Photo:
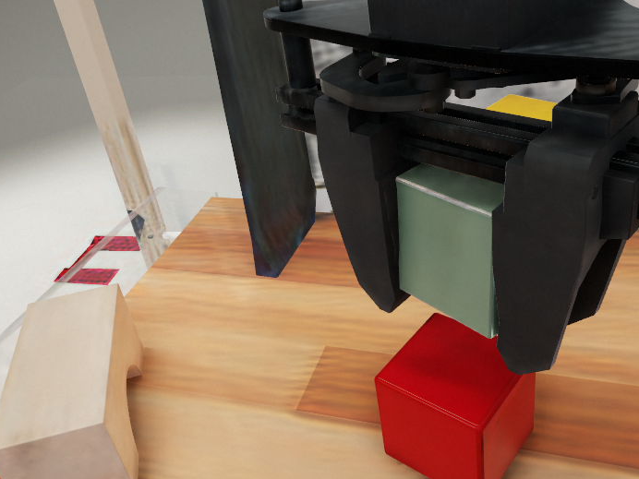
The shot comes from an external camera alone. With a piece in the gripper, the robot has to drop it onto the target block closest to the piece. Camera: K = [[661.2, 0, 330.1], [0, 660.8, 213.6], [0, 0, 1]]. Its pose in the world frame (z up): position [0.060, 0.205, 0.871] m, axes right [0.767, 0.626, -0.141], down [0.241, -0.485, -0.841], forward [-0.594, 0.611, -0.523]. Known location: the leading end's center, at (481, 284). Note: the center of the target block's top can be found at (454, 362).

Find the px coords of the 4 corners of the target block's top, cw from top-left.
(434, 309), (538, 348), (480, 429), (371, 377)

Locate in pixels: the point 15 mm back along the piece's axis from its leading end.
(482, 226)

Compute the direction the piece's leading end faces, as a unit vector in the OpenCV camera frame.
[0.09, 0.89, 0.45]

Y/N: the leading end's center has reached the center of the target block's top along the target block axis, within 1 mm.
no

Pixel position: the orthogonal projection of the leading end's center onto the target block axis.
(450, 286)

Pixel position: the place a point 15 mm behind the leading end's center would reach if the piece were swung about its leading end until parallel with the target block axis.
(480, 229)

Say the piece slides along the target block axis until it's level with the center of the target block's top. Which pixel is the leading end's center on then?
(483, 361)

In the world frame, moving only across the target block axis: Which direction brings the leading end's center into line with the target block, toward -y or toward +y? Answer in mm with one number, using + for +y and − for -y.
-3.9

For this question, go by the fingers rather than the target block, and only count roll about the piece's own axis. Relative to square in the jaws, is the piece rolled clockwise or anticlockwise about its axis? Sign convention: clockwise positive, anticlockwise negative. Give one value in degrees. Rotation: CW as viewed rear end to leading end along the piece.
8

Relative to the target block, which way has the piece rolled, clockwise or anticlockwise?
clockwise

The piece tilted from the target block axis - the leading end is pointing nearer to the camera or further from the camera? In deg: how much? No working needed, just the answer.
nearer, 5°

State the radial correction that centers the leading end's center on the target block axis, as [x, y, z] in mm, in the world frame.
[-5.9, -3.9, 0.0]

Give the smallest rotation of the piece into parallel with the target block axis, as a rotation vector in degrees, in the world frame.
[6, 1, 0]
